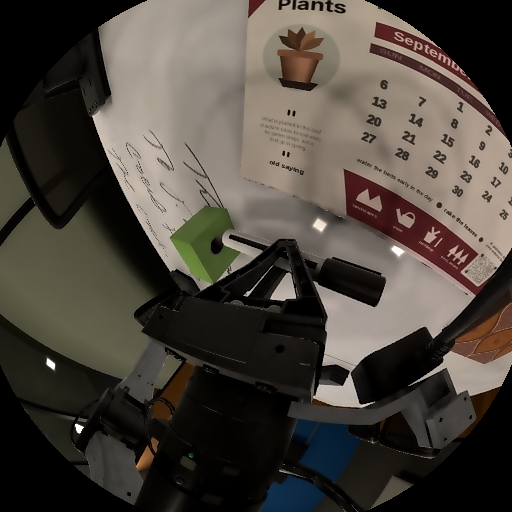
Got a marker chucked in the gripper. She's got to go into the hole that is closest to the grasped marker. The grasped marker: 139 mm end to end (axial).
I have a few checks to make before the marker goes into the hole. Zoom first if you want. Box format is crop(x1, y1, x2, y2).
crop(180, 200, 280, 300)
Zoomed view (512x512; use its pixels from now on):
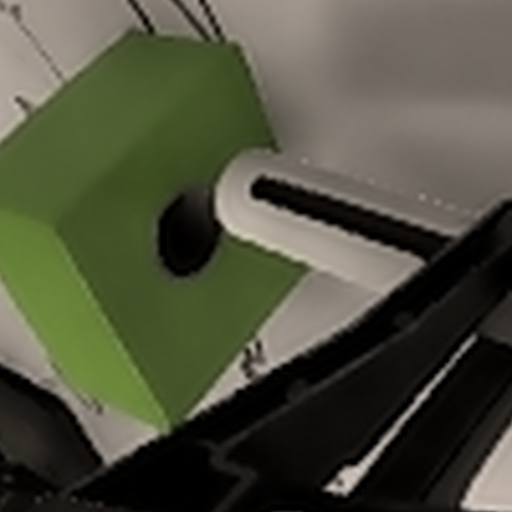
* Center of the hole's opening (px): [189, 232]
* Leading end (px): [246, 191]
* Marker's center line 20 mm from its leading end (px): [321, 217]
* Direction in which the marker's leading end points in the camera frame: [-0.74, -0.29, 0.60]
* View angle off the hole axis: 48 degrees
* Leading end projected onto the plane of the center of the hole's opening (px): [202, 181]
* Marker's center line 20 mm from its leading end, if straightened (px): [332, 211]
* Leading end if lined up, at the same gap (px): [232, 244]

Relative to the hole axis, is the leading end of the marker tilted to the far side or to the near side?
Far side

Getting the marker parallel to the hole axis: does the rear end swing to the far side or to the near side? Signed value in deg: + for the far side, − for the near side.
+7

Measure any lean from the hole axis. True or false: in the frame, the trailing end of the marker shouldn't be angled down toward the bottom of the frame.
True

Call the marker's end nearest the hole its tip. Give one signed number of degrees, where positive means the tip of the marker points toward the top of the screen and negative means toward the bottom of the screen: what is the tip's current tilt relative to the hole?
4

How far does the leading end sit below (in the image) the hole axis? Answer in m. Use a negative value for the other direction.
-0.0103
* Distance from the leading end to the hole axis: 0.0103 m
